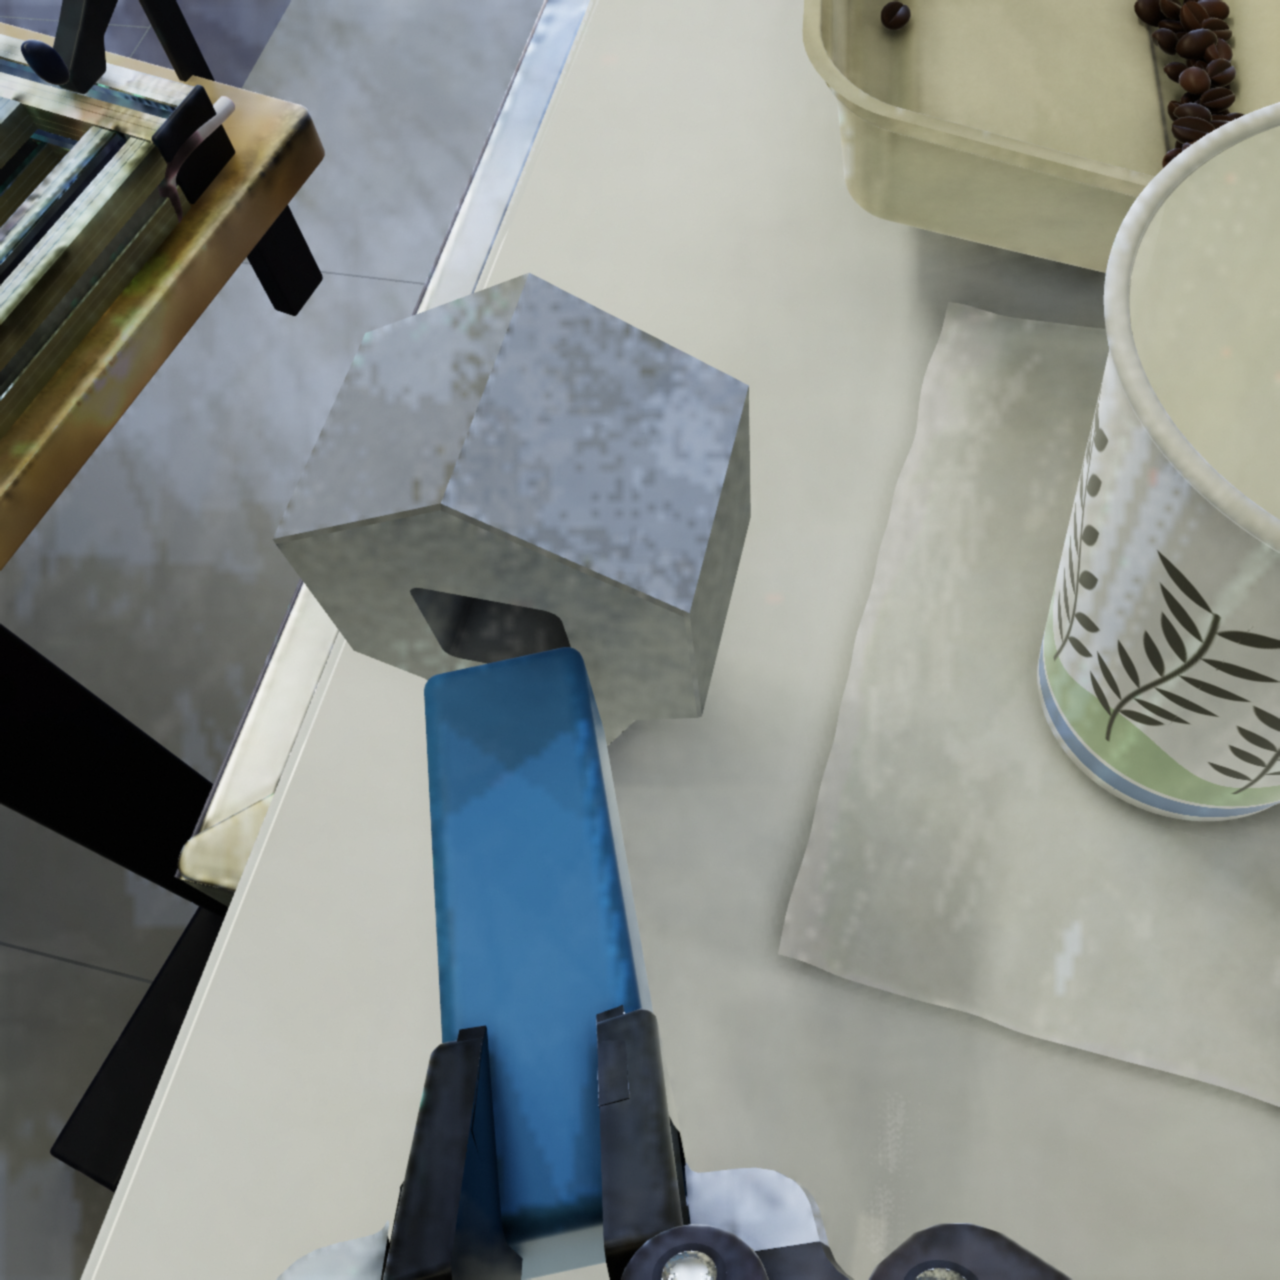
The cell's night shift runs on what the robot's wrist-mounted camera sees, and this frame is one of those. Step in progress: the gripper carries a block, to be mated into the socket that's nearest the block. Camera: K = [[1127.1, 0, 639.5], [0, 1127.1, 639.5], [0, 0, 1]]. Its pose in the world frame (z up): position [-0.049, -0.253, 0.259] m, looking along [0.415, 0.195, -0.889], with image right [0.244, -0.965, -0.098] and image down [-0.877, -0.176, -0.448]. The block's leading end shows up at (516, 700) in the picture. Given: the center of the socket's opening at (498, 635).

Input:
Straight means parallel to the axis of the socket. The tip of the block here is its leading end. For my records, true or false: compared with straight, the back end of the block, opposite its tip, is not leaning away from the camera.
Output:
True

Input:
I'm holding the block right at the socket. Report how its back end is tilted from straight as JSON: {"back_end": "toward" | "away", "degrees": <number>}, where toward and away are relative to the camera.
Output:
{"back_end": "toward", "degrees": 20}

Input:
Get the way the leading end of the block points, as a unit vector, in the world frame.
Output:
[0.89, 0.41, -0.20]

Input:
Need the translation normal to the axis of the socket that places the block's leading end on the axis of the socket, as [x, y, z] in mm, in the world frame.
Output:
[0.0, 7.7, -4.0]

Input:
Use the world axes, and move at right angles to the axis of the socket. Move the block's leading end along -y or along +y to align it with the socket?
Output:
+y

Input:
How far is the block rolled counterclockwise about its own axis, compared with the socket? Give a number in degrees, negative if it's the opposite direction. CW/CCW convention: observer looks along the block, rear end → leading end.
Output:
3

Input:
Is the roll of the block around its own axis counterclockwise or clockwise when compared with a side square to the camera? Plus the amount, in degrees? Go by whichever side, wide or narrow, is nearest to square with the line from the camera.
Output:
9° counterclockwise

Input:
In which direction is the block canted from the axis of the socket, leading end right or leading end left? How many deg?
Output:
19° left

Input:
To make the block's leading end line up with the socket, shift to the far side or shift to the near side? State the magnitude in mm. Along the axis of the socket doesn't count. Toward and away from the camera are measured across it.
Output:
6 mm to the far side

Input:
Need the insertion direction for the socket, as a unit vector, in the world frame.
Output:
[1.00, 0.00, 0.00]

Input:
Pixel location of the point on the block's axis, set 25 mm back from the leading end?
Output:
(533, 841)

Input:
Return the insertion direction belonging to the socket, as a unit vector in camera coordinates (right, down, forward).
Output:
[0.24, -0.88, 0.41]

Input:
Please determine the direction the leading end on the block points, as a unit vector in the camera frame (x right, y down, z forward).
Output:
[-0.16, -0.76, 0.63]

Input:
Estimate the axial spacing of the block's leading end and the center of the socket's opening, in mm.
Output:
12

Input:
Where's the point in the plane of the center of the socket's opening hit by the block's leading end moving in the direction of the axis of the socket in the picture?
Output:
(538, 633)

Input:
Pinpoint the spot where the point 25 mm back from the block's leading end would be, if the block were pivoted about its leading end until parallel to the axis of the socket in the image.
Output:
(467, 854)
